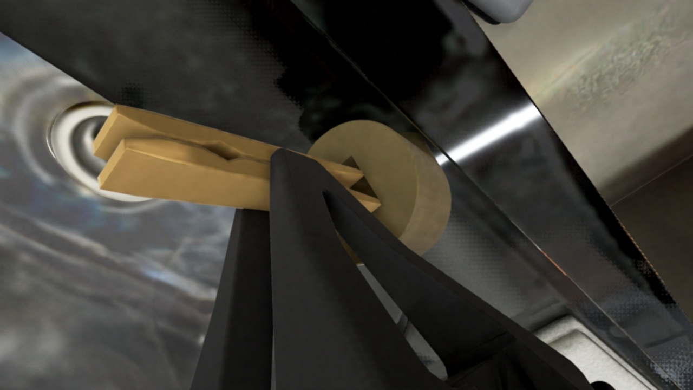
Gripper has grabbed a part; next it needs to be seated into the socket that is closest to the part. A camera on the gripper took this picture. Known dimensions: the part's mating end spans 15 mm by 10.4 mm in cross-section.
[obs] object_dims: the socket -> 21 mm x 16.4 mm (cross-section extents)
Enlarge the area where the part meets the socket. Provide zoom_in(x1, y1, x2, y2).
zoom_in(300, 130, 450, 280)
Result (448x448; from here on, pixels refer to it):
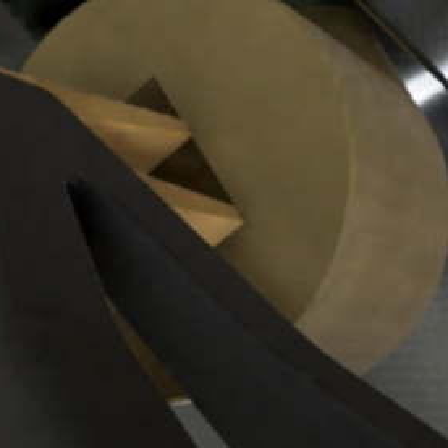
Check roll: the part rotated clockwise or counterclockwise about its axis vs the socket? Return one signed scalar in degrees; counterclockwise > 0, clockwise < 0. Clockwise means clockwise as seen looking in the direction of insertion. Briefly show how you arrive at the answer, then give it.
Across its leading end, its midline runs from (150, 222) to (213, 170)
Matched to the socket, that would run from (150, 222) to (212, 169)
So it's rolled about 2° clockwise
Answer: -2
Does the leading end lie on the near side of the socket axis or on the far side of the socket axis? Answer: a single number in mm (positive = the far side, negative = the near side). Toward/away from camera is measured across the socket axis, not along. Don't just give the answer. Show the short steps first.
Leading end at (181, 196), socket at (145, 181)
Gap along the axis ≈ 1.3 mm
Pushed straight in, it lands at (186, 198)
Its miss has a component of 44.3 px to the near side
Scale that way ≈ 7.01 px/mm
Offset = 44.3 / 7.01 = 6.3 mm
Answer: -6.3
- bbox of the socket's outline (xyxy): [63, 75, 237, 290]
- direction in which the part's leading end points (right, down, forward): [0.57, 0.11, 0.81]
